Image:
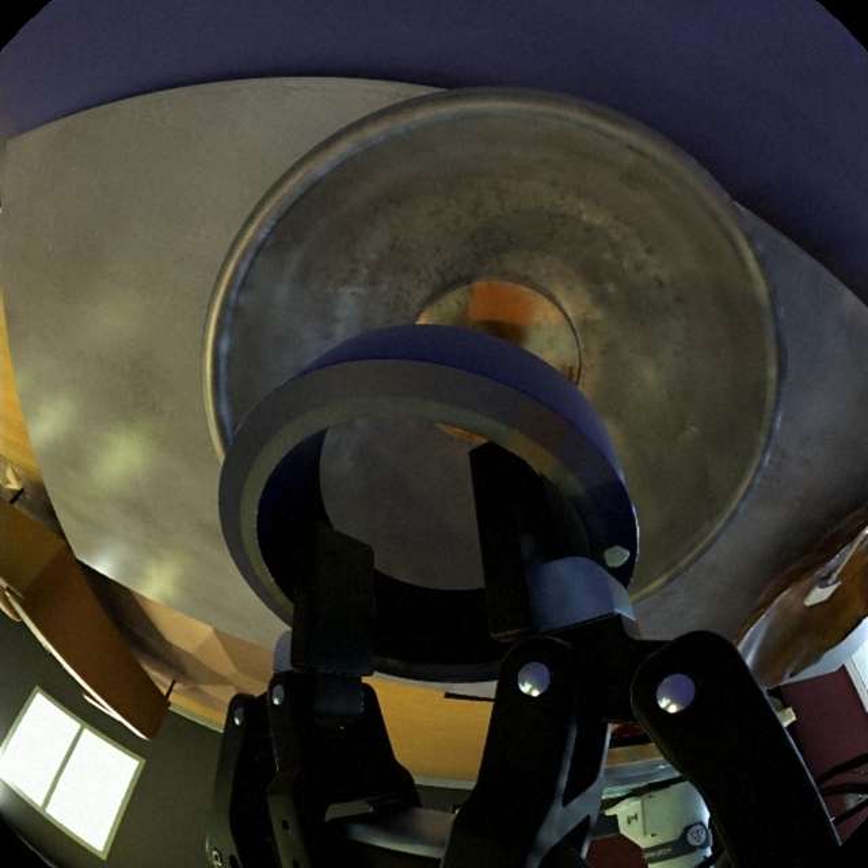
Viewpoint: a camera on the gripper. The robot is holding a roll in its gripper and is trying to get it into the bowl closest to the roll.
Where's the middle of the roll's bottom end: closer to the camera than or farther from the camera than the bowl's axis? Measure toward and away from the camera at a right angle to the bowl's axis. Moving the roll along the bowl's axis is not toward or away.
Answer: farther
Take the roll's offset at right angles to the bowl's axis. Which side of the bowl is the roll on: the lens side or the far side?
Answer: the far side
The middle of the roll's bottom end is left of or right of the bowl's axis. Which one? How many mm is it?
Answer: left, 20.2 mm
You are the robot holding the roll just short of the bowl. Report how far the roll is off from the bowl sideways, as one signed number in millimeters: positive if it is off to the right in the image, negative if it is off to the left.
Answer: -20.2 mm
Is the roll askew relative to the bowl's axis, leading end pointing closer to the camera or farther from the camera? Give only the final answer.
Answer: farther
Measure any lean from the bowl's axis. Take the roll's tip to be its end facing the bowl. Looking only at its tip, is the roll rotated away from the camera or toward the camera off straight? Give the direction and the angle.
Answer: Away from the camera, 2°
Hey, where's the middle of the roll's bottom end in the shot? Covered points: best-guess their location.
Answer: (435, 513)
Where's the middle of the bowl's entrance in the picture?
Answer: (508, 448)
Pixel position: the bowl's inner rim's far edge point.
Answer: (494, 632)
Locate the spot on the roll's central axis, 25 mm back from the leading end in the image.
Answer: (417, 583)
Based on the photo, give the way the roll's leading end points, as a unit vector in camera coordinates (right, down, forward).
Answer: [0.15, -0.44, 0.88]
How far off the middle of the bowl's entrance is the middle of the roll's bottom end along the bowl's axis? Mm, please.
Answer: 20.7 mm
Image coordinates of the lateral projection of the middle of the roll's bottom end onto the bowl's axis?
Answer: (514, 490)
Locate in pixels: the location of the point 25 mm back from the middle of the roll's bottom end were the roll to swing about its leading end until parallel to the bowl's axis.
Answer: (425, 586)
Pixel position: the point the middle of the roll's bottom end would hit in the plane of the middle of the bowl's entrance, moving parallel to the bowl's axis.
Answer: (441, 469)
